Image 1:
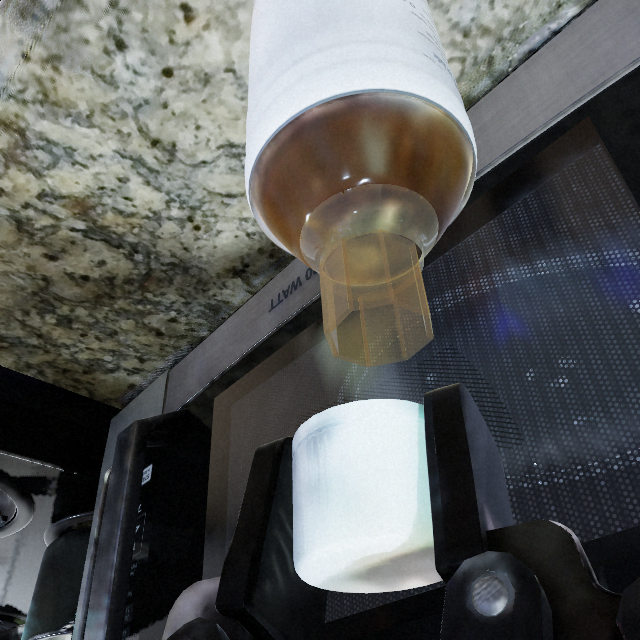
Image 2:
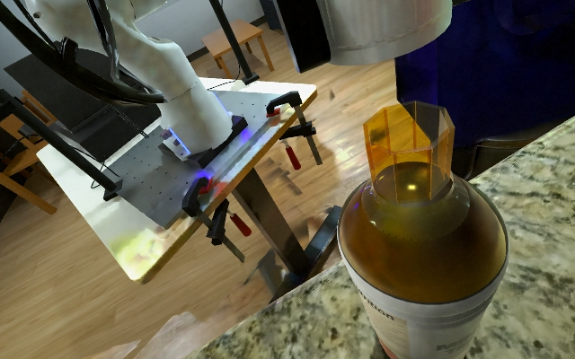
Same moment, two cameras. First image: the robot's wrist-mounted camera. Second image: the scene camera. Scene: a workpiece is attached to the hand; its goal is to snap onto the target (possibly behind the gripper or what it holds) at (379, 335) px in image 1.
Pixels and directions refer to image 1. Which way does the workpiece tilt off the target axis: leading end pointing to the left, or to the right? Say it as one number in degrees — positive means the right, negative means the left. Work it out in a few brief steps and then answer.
Leading end at (370, 439)
20 mm back along its center line: (383, 543)
If it were straight, that would be at (383, 543)
The difference has a component of 0.1 px to the right
At about 5.77 px/mm, that's 0.1 / 5.77 = 0.0 mm
Its back end leans asin(0.0 / 20) = 0° that way
Final answer: 0
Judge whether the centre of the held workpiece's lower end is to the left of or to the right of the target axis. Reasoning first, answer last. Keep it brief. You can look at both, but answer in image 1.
Leading end at (370, 439), target at (379, 335)
Gap along the axis ≈ 26.6 mm
Pushed straight on, it lands at (357, 330)
Its miss has a component of 20.8 px to the left
Scale that way ≈ 4.5 px/mm
Offset = 20.8 / 4.5 = 4.6 mm
Final answer: Left
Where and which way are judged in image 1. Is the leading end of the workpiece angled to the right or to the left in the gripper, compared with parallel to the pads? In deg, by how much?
0°
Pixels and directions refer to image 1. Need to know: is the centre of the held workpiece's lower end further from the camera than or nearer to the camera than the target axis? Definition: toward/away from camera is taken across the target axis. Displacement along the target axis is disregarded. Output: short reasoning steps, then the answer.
Image 1: leading end at (370, 439), target at (379, 335)
Image 2: leading end at (378, 33), target at (404, 125)
Let g be the gap along the axis, d the offset away from image 1's camera, and s the offset to the right in image 1
s ≈ -4.6 mm
In image 1 it looks 19.7 mm out along the axis: 0.81 g + 0.59 d + 0.01 s = 19.7
In image 2 it looks 22.7 mm out along the axis: 0.79 g - 0.61 d + 0.02 s = 22.7
Solving: g = 26.5 mm, d = -3.0 mm
Final answer: Nearer
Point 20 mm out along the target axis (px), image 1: (390, 413)
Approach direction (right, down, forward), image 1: [-0.06, -0.78, 0.62]
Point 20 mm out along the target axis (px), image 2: (401, 60)
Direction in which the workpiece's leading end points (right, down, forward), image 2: [0.33, 0.67, 0.66]
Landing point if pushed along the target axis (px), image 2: (387, 121)
